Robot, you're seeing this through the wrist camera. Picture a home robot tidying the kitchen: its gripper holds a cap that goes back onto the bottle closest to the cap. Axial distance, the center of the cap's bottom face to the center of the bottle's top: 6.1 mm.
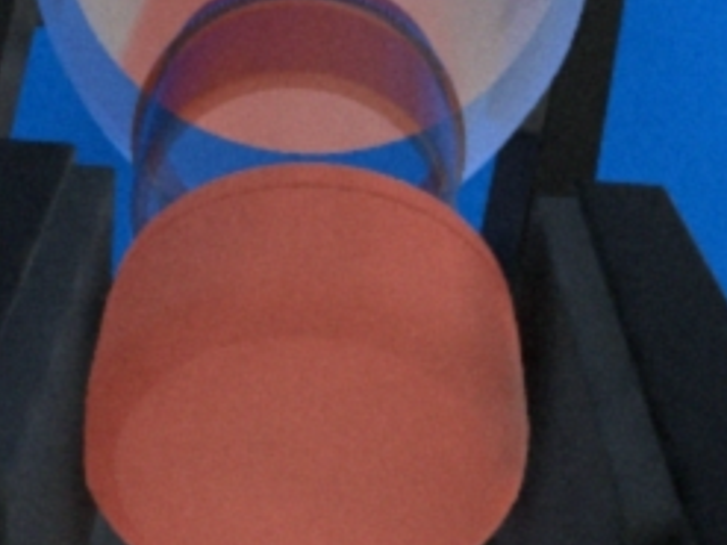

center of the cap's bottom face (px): (311, 318)
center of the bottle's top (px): (293, 223)
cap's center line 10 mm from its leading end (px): (306, 420)
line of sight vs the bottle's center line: 28°
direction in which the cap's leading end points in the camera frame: [-0.01, -0.49, 0.87]
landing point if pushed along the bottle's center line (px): (313, 276)
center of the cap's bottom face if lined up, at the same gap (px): (291, 263)
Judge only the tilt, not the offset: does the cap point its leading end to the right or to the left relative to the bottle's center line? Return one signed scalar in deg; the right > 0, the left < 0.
1
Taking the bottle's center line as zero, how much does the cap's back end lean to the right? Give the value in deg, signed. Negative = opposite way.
-1
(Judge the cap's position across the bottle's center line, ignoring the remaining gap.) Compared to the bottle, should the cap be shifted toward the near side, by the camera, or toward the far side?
Toward the near side, 4.5 mm.
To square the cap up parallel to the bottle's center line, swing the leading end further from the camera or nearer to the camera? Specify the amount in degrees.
further, 11°
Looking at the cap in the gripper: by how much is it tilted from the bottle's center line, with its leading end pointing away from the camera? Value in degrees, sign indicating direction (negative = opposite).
-11
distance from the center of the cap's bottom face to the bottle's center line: 4.8 mm
